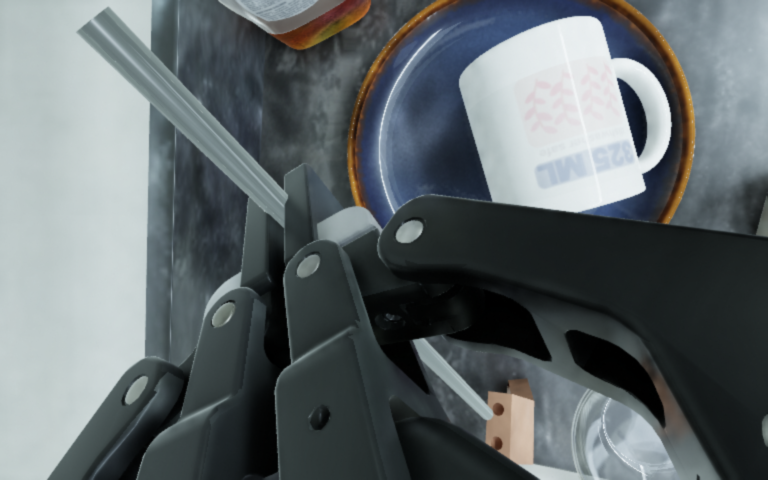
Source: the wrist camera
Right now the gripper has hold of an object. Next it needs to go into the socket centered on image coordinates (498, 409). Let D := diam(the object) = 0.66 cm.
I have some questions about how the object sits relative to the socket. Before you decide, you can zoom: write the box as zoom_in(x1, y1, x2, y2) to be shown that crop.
zoom_in(430, 360, 540, 470)
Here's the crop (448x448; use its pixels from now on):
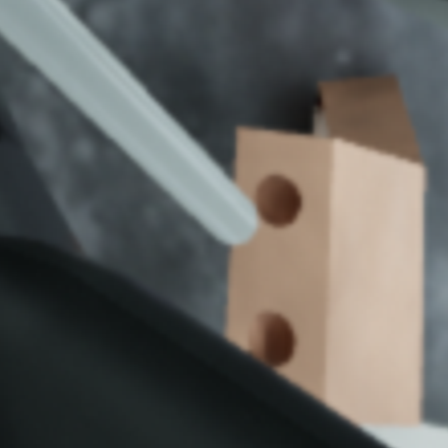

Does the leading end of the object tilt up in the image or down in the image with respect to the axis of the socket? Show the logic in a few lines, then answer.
Leading end at (233, 218)
50 mm back along its center line: (107, 93)
If it were straight, that would be at (36, 176)
The difference has a component of 96.7 px up in the image
At about 9.42 px/mm, that's 96.7 / 9.42 = 10.3 mm
Its tail end leans asin(10.3 / 50) = 12° that way, so its leading end points down in the image
Final answer: down

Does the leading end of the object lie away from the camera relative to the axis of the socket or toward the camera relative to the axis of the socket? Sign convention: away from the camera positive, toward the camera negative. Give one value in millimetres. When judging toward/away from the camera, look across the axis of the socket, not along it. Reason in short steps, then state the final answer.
Leading end at (233, 218), socket at (277, 200)
Gap along the axis ≈ 27.2 mm
Pushed straight in, it lands at (316, 236)
Its miss has a component of 41.9 px toward the camera
Scale that way ≈ 6.66 px/mm
Offset = 41.9 / 6.66 = 6.3 mm
Final answer: -6.3

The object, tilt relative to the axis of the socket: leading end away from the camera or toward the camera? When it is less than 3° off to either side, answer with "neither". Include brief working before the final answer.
Leading end at (233, 218)
50 mm back along its center line: (107, 93)
If it were straight, that would be at (36, 176)
The difference has a component of 51.8 px toward the camera
At about 7.83 px/mm, that's 51.8 / 7.83 = 6.6 mm
Its tail end leans asin(6.6 / 50) = 8° that way, so its leading end points away from the camera
Final answer: away
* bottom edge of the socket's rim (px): (275, 226)
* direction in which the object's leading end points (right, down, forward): [0.46, 0.58, 0.68]
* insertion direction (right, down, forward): [0.62, 0.39, 0.68]
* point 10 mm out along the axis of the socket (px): (248, 193)
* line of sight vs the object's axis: 21°
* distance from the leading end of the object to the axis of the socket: 7.3 mm
